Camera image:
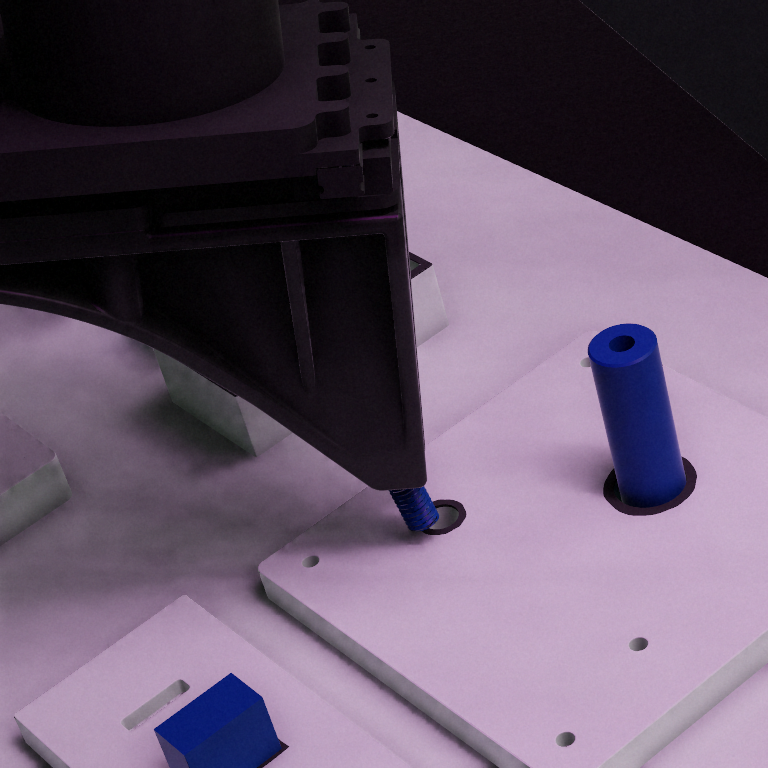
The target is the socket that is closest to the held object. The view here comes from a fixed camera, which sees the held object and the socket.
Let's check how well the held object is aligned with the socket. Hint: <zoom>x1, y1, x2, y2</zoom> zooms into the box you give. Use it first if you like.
<zoom>380, 470, 490, 580</zoom>
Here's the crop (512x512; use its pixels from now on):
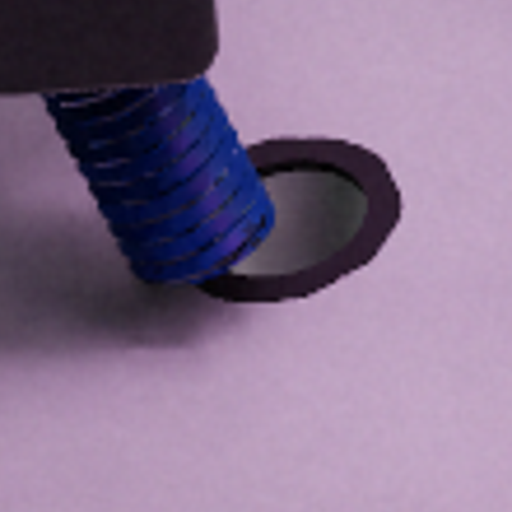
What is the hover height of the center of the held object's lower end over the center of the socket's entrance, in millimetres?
4 mm
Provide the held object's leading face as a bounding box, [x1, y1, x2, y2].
[132, 192, 277, 292]
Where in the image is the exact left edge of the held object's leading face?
[132, 275]
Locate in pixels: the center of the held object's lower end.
[204, 242]
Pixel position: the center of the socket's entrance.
[282, 217]
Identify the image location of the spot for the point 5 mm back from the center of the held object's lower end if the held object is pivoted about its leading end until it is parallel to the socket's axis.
[182, 167]
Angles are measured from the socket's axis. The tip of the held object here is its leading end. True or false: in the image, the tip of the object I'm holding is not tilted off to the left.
True
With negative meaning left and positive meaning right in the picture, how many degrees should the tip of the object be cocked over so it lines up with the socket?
-10°
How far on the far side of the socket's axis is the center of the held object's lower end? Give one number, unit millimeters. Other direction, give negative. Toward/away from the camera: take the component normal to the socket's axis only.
-5
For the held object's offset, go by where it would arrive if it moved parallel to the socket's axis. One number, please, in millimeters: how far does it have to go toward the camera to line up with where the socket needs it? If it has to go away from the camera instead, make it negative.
-5 mm
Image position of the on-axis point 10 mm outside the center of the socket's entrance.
[239, 70]
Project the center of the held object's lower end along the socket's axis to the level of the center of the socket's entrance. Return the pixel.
[222, 300]
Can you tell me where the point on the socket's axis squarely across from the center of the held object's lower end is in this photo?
[265, 159]
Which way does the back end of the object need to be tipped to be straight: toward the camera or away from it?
The back end needs to be tipped toward the camera.
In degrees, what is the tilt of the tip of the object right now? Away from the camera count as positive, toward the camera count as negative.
-10°
